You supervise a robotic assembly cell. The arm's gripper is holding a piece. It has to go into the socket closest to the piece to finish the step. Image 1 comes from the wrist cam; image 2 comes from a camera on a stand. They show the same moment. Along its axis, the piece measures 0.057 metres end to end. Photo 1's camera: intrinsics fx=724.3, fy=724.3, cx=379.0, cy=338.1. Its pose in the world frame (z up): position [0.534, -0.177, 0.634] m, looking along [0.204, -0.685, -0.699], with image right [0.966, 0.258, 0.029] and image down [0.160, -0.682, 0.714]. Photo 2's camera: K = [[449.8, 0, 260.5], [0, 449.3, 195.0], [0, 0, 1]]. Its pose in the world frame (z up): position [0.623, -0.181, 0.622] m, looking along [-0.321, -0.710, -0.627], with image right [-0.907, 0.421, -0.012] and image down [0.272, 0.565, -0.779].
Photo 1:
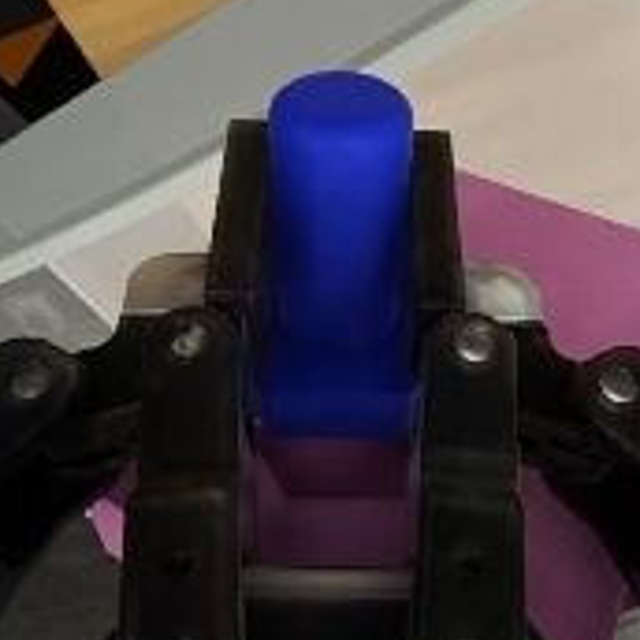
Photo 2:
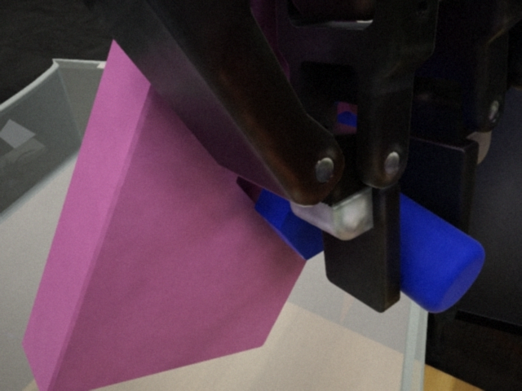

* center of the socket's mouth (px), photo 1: (357,401)
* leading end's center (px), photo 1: (337,355)
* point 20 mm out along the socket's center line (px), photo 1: (361,330)
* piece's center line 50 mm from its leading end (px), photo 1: (341,137)
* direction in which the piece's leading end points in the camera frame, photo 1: [-0.05, 0.71, 0.71]
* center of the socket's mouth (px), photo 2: (301,152)
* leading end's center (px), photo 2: (313,178)
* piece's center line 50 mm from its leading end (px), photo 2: (439,268)
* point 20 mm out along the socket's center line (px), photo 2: (347,182)
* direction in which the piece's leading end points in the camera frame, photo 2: [-0.60, -0.50, 0.62]
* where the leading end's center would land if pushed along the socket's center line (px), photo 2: (309,175)
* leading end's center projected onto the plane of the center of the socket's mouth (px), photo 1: (337,361)
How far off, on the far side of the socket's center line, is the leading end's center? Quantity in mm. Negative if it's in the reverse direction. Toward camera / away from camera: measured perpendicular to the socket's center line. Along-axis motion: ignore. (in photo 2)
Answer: 11
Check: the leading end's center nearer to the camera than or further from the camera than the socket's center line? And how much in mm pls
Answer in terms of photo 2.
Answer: further, 11 mm
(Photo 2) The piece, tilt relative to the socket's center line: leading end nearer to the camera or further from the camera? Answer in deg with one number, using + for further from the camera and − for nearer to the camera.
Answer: -0.4
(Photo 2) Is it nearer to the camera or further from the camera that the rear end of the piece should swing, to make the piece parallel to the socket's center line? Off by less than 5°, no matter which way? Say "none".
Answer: none
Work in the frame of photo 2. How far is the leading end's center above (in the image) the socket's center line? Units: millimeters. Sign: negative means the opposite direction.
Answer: -5
